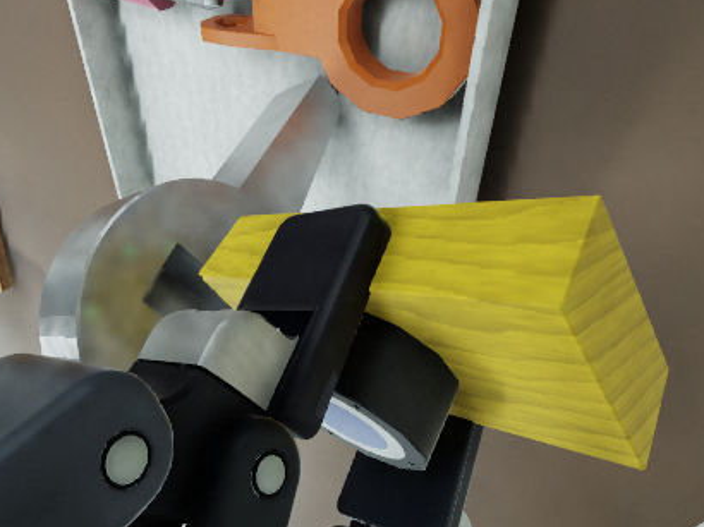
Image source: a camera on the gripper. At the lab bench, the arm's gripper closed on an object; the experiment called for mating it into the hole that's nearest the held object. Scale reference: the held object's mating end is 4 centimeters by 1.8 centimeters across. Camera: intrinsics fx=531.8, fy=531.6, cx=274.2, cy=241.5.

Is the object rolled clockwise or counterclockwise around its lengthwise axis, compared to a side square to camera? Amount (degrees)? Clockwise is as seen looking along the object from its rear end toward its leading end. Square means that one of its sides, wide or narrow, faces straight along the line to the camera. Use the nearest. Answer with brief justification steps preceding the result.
Across its leading end, its midline runs from (250, 327) to (288, 269)
Square to the camera, that would run from (265, 334) to (274, 261)
So it's rolled about 32° clockwise
So: Clockwise, 32°

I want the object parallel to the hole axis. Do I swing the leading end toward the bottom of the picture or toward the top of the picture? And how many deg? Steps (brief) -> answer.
Leading end at (270, 297)
50 mm back along its center line: (453, 321)
If it were straight, that would be at (458, 286)
The difference has a component of 34.8 px toward the bottom of the picture
At about 5.76 px/mm, that's 34.8 / 5.76 = 6.0 mm
Its rear end leans asin(6.0 / 50) = 7° that way, so its leading end points toward the top of the picture
So: Down, 7°

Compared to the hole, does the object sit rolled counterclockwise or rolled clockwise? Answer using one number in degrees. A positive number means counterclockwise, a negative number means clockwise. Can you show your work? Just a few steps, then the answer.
Across its leading end, its midline runs from (250, 327) to (288, 269)
Matched to the hole, that would run from (252, 328) to (287, 268)
So it's rolled about 3° clockwise
So: -3

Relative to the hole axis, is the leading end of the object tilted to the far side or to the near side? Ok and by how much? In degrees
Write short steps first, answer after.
If it were straight, the object would be seen about 42° from end-on
It's seen about 40° from end-on
Its rear end leans 42 - 40 = 2° to the near side, so its leading end points to the far side
So: Far side, 2°

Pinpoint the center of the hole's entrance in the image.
(213, 313)

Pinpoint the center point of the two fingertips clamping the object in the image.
(397, 291)

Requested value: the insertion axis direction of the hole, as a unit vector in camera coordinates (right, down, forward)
[-0.67, 0.12, 0.73]

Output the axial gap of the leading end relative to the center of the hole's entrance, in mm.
23.4 mm

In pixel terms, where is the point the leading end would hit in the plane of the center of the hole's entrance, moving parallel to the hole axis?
(213, 301)

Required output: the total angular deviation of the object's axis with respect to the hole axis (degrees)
7°
